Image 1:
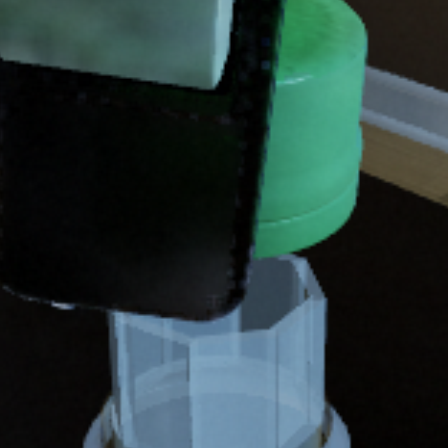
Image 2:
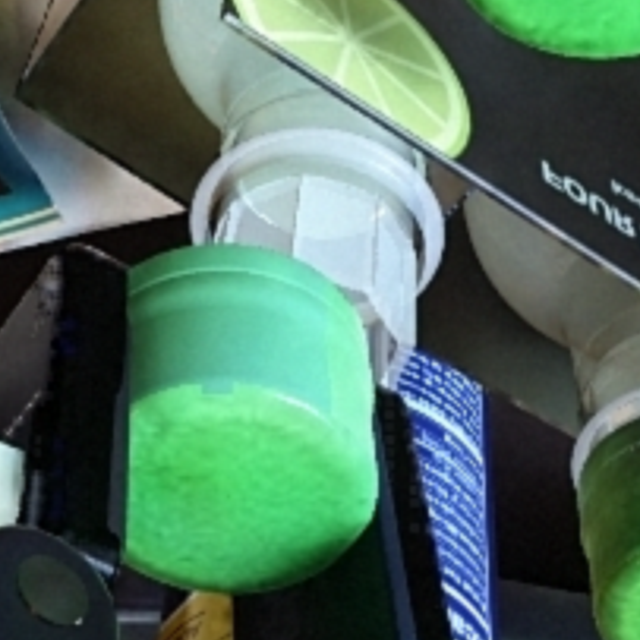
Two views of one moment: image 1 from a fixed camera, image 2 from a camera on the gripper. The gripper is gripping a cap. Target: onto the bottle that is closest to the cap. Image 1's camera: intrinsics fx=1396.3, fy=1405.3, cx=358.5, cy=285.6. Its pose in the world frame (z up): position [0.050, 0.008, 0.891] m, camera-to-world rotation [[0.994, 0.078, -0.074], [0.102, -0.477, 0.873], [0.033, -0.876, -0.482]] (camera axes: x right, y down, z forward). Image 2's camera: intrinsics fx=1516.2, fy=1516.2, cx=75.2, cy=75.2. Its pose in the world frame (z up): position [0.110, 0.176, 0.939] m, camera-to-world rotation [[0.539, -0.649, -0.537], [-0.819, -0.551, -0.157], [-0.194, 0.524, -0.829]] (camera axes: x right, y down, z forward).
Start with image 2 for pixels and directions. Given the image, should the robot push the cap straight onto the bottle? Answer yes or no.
No. Tilt the cap's rear end 7 deg to the left, pivoting on its leading end. Move the cap 7.1 mm to the right and 3.6 mm further from the camera. Then guide it straight on.

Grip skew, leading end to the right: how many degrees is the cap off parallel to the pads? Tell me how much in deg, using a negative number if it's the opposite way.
0
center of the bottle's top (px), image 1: [214, 288]
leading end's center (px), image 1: [222, 186]
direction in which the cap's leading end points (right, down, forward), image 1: [-0.09, 0.82, 0.57]
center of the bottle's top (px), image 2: [302, 345]
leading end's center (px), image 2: [223, 353]
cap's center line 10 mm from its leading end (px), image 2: [224, 433]
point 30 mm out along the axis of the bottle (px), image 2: [276, 599]
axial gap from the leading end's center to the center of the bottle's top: 6.7 mm
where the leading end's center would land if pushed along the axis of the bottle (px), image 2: [231, 305]
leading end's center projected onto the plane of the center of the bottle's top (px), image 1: [223, 249]

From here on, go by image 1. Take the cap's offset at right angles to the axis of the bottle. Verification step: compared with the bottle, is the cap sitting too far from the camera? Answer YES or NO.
YES

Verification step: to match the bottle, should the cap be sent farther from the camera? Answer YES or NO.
NO

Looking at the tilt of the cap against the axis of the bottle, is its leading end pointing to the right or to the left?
left

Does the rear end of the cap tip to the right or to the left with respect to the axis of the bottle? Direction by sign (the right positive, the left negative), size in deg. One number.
3
